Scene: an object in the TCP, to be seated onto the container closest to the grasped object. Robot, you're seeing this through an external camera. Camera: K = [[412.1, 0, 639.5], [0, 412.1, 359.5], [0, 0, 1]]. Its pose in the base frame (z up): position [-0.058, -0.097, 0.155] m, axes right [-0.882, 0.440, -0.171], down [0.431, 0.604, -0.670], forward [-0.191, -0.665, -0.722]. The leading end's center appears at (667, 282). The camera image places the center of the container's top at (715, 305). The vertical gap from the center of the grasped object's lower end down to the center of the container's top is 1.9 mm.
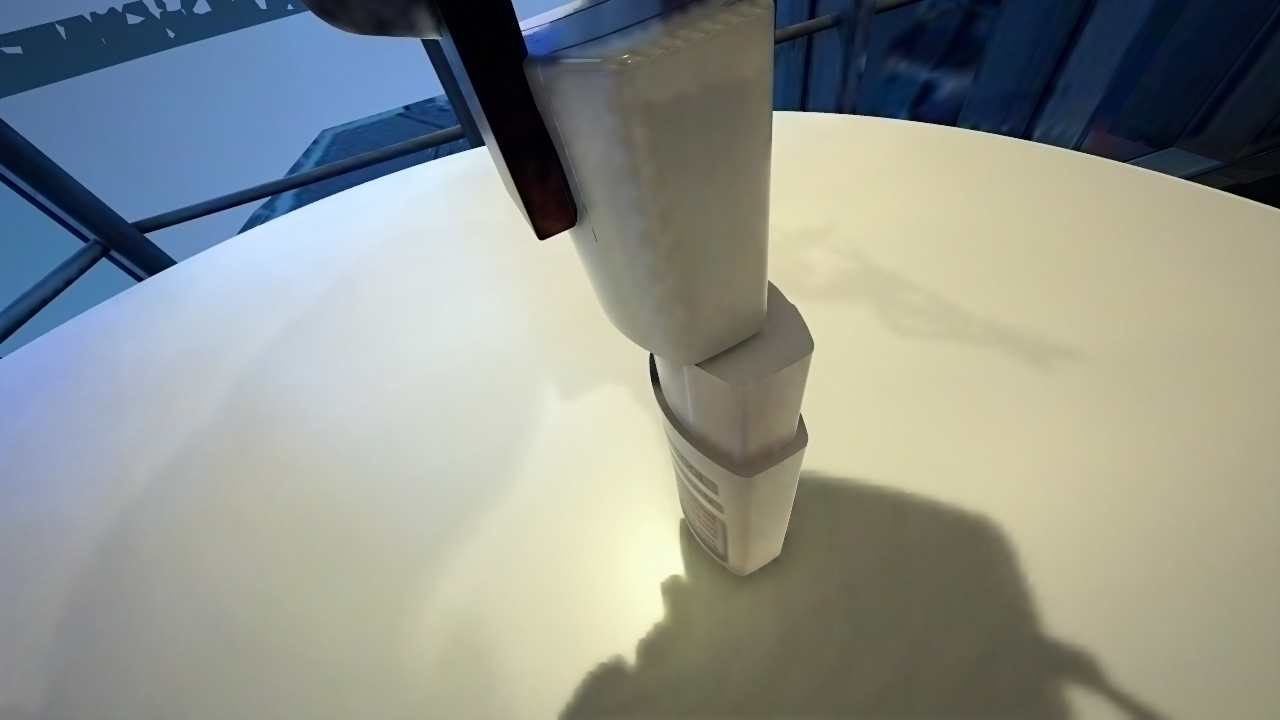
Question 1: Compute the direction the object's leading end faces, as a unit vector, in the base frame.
[-0.05, 0.00, -1.00]

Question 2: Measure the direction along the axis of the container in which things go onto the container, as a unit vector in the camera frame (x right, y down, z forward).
[0.17, 0.67, 0.72]

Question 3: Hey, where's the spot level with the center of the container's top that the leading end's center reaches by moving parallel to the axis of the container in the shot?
(668, 290)

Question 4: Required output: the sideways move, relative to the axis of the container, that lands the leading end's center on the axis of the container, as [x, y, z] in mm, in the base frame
[-4.9, 10.1, 0.0]

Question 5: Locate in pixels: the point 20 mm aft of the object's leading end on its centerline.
(648, 191)

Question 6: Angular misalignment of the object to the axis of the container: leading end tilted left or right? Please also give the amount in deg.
3 deg right

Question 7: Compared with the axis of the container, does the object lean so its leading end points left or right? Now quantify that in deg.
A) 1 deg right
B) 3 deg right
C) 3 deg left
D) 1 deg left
B

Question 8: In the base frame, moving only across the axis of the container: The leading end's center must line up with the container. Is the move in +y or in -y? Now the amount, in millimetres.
10.1 mm +y

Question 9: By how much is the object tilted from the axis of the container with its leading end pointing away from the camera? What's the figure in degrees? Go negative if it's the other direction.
1

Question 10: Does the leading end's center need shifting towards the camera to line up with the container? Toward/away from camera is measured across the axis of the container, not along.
yes
